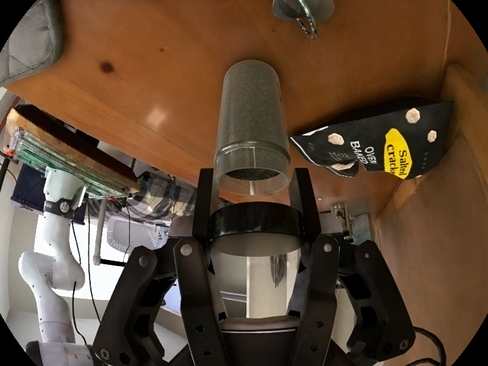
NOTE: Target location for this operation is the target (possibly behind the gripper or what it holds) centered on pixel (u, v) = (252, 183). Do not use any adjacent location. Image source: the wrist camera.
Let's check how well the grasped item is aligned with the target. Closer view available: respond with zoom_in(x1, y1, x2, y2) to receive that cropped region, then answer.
zoom_in(190, 120, 360, 290)
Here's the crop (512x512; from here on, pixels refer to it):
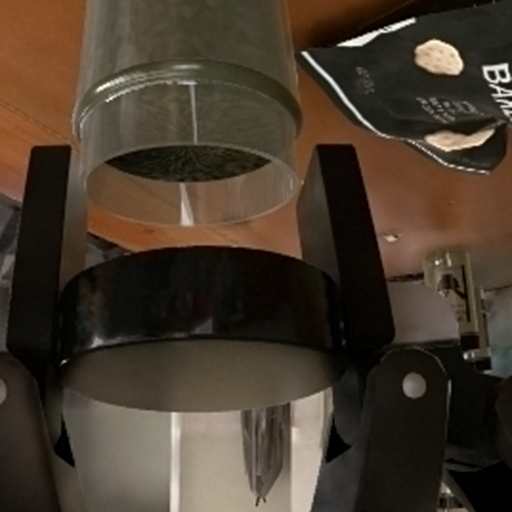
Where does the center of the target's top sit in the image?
(188, 191)
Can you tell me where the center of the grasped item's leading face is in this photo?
(199, 310)
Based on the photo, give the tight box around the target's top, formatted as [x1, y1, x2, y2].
[77, 142, 298, 226]
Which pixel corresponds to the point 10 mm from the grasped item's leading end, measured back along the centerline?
(200, 370)
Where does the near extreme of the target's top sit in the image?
(186, 140)
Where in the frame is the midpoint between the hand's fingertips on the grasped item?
(193, 170)
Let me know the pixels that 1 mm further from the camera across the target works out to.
2.1
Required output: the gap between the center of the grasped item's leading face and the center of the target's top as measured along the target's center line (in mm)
22.5
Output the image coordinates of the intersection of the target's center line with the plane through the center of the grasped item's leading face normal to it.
(188, 315)
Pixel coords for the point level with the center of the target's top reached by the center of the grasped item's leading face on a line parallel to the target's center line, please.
(198, 180)
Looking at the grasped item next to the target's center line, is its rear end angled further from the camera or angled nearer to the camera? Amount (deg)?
11° nearer
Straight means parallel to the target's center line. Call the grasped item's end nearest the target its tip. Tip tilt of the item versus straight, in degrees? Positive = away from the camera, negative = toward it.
+11°
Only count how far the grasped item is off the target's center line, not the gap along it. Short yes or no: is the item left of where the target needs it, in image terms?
No
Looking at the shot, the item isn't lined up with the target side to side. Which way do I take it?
Left
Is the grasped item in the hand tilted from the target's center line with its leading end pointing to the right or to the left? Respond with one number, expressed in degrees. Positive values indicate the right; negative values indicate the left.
0
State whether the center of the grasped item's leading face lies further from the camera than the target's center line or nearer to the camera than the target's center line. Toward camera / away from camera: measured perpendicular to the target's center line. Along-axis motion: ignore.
Nearer
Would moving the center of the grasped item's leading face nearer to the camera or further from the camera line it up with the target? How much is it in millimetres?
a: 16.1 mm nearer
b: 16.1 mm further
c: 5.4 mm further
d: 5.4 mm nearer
c
